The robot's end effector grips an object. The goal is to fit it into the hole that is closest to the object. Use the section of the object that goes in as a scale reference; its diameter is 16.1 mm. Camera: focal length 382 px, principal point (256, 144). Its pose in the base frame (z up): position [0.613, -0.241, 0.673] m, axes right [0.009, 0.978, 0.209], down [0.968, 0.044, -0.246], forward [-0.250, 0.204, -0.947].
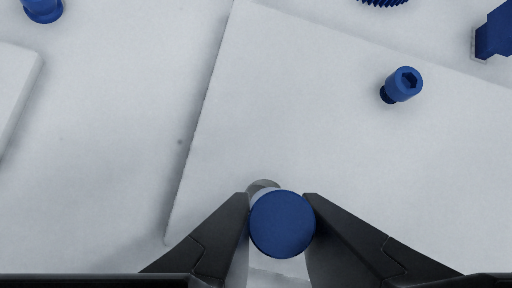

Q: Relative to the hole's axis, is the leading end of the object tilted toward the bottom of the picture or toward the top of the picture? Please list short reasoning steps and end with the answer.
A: Leading end at (270, 209)
30 mm back along its center line: (276, 216)
If it were straight, that would be at (296, 200)
The difference has a component of 15.9 px toward the bottom of the picture
At about 3.54 px/mm, that's 15.9 / 3.54 = 4.5 mm
Its back end leans asin(4.5 / 30) = 9° that way, so its leading end points toward the top of the picture
So: Up

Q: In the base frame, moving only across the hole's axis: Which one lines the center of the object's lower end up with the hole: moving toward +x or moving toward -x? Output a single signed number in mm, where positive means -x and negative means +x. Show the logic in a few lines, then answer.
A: Move to the right ≈ -1.2 mm, along [0.01, 1.00, 0.00]
Move toward the bottom of the picture ≈ -3.2 mm, along [1.00, -0.01, 0.00]
x: -1.2 × 0.01 + -3.2 × 1.0 = -3.2 mm
So: 3.2

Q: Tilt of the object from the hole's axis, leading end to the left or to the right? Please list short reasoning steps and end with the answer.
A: Leading end at (270, 209)
30 mm back along its center line: (276, 216)
If it were straight, that would be at (296, 200)
The difference has a component of 19.9 px to the left
At about 3.37 px/mm, that's 19.9 / 3.37 = 5.9 mm
Its back end leans asin(5.9 / 30) = 11° that way, so its leading end points to the right
So: Right

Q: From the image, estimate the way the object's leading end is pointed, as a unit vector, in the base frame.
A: [-0.15, 0.20, -0.97]

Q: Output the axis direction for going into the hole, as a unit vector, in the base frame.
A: [0.00, 0.00, -1.00]

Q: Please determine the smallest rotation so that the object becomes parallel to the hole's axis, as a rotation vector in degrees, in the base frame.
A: [-11, -9, 0]

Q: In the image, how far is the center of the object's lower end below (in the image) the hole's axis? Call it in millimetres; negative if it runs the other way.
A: 3.2

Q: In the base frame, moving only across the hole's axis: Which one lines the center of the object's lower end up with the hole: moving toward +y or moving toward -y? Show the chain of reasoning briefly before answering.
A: Move to the right ≈ -1.2 mm, along [0.01, 1.00, 0.00]
Move toward the bottom of the picture ≈ -3.2 mm, along [1.00, -0.01, 0.00]
y: -1.2 × 1.0 + -3.2 × -0.01 = -1.2 mm
So: -y
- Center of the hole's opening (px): (264, 201)
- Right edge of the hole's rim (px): (286, 202)
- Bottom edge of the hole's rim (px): (265, 224)
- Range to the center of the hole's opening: 14.4 cm
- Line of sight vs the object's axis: 5 degrees
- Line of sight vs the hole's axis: 15 degrees
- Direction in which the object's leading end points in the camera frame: [-0.01, 0.10, 0.99]
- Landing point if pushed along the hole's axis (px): (268, 210)
